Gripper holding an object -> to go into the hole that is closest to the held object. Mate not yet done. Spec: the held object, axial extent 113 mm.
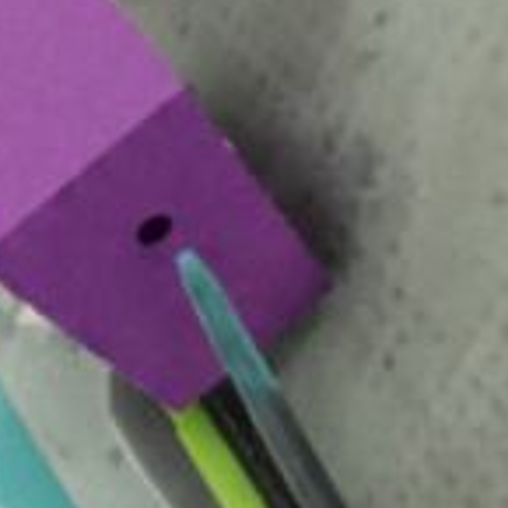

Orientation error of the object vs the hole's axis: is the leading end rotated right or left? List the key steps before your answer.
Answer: Leading end at (185, 256)
30 mm back along its center line: (307, 477)
If it were straight, that would be at (336, 458)
The difference has a component of 34.6 px left
At about 10.21 px/mm, that's 34.6 / 10.21 = 3.4 mm
Its rear end leans asin(3.4 / 30) = 7° that way, so its leading end points right
So: right

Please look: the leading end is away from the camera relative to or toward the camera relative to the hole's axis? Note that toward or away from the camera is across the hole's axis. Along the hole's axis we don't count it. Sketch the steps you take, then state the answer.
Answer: Leading end at (185, 256), hole at (154, 229)
Gap along the axis ≈ 10.0 mm
Pushed straight in, it lands at (143, 200)
Its miss has a component of 30.6 px toward the camera
Scale that way ≈ 5.17 px/mm
Offset = 30.6 / 5.17 = 5.9 mm
So: toward
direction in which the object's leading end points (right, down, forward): [-0.44, -0.72, 0.54]
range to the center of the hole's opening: 13.7 cm
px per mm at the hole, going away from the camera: 5.0
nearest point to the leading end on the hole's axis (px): (195, 285)
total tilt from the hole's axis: 6°
